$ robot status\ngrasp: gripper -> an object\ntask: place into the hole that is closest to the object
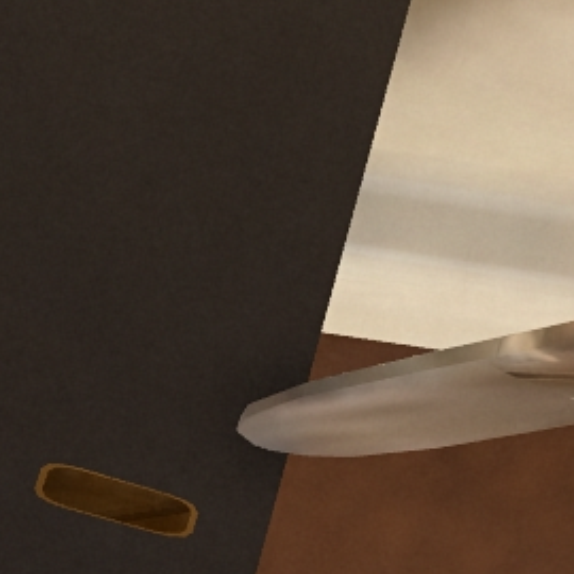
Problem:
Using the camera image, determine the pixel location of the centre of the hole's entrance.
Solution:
(118, 501)
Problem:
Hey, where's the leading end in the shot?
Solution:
(264, 438)
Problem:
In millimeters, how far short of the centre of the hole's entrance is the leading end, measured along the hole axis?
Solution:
15.4 mm
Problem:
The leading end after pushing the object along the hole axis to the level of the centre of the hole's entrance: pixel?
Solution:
(164, 456)
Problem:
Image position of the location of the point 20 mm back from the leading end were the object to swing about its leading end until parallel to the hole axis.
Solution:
(412, 410)
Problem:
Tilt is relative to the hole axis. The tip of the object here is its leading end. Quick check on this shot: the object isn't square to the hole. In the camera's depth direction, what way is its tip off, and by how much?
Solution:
Away from the camera, 3°
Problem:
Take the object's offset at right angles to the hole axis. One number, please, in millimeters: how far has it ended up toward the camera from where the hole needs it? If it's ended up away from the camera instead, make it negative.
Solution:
-4.3 mm
